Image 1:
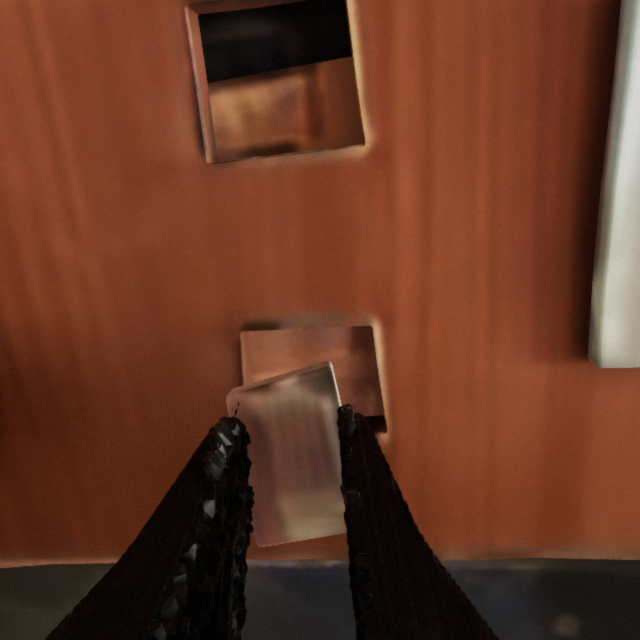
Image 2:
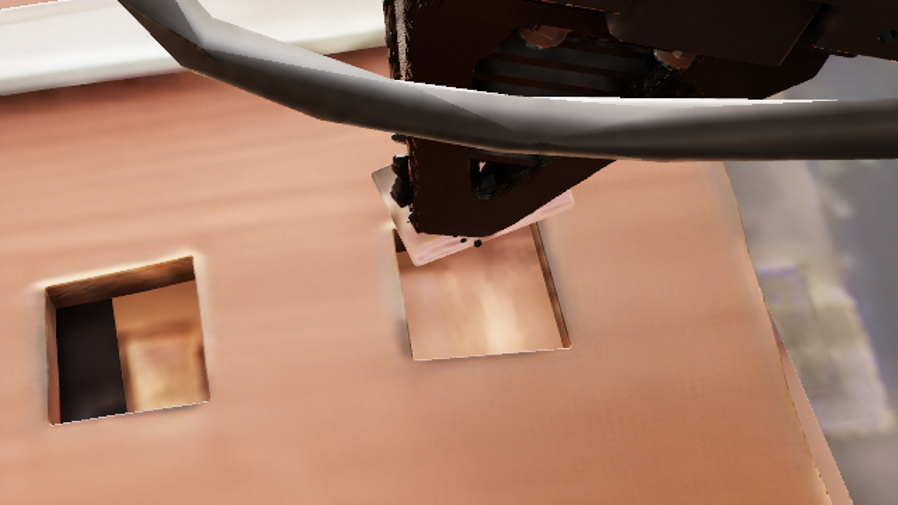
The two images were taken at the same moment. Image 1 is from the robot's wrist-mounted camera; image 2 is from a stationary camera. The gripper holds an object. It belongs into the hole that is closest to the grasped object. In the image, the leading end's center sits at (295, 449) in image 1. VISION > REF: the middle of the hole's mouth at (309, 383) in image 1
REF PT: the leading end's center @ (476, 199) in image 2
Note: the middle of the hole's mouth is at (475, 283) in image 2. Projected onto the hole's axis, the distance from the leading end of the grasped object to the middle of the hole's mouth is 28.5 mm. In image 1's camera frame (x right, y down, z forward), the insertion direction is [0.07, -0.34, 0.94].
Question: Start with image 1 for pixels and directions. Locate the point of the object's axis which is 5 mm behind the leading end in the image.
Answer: (293, 458)
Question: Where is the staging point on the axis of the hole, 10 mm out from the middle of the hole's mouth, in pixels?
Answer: (305, 402)
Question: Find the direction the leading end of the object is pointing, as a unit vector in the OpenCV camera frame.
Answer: [0.04, -0.13, 0.99]
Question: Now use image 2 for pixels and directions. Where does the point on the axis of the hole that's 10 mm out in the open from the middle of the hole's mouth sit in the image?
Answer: (474, 255)
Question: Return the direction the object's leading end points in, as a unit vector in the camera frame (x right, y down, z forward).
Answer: [0.24, 0.57, 0.78]
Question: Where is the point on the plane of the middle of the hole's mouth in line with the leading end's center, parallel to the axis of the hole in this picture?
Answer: (478, 283)
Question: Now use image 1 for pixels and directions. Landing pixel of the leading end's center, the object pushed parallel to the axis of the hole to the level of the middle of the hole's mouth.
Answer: (308, 386)
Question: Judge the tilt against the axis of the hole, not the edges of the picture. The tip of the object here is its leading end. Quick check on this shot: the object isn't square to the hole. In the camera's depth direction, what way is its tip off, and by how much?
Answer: Away from the camera, 12°
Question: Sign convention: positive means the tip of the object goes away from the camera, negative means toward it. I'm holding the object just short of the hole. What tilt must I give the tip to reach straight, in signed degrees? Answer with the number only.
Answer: -12
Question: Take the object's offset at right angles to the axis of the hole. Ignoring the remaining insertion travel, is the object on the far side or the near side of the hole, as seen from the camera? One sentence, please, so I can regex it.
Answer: It is on the far side.
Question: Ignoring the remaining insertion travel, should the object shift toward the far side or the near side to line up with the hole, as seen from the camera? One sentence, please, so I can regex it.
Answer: It should shift toward the near side.
